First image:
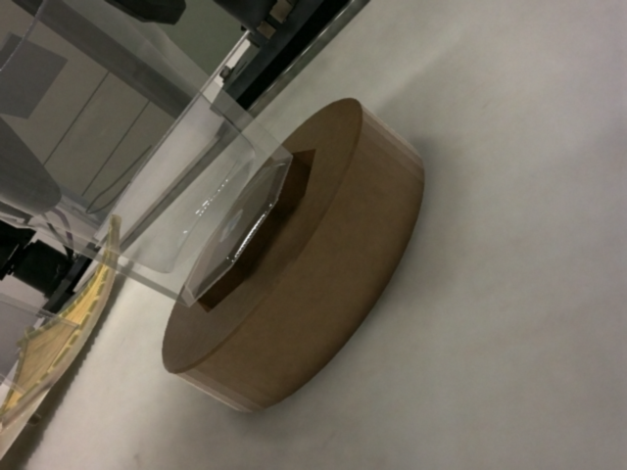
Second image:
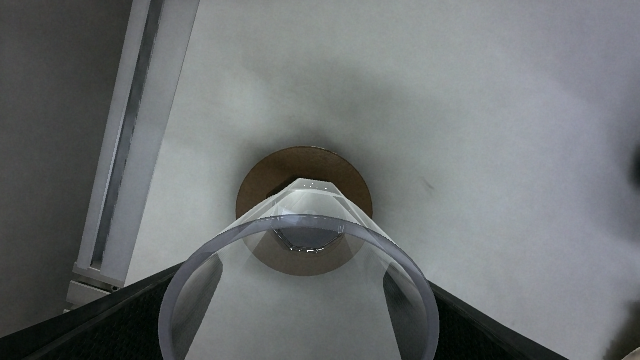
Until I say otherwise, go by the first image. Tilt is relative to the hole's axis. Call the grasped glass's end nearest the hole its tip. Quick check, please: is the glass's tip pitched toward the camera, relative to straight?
Yes

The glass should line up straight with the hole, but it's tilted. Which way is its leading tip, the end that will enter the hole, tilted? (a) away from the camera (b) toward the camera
b

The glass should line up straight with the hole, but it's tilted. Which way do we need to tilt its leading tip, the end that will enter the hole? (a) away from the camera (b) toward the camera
a

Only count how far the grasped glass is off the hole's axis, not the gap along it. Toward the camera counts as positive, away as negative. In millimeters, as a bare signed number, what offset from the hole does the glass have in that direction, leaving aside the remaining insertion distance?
-1.5

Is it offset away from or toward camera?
Away

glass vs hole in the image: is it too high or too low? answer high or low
low

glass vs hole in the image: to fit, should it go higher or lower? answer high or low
high
